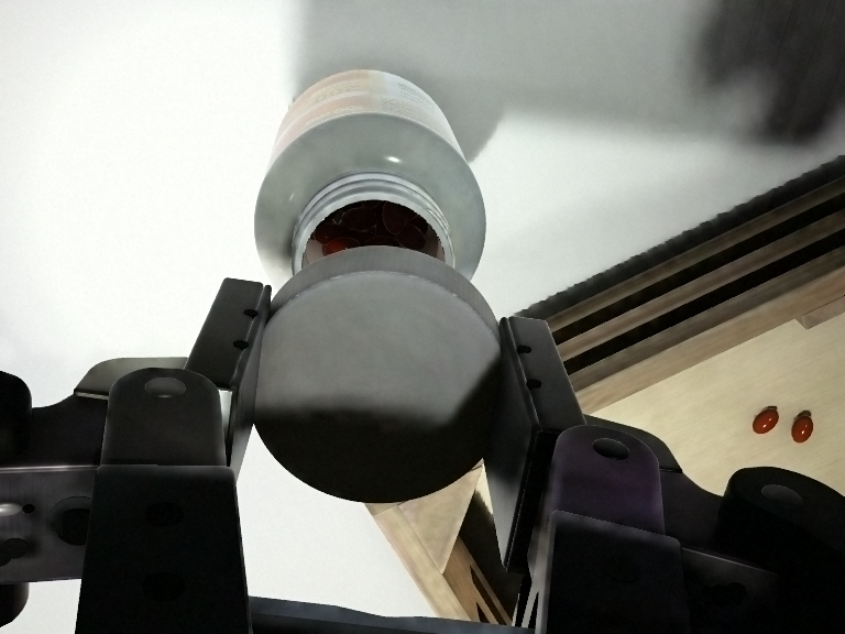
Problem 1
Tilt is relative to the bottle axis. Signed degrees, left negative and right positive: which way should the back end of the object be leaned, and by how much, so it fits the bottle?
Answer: +3°
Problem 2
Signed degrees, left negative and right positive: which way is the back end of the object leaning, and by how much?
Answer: -3°
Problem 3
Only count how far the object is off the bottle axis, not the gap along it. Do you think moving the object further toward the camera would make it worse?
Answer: Yes
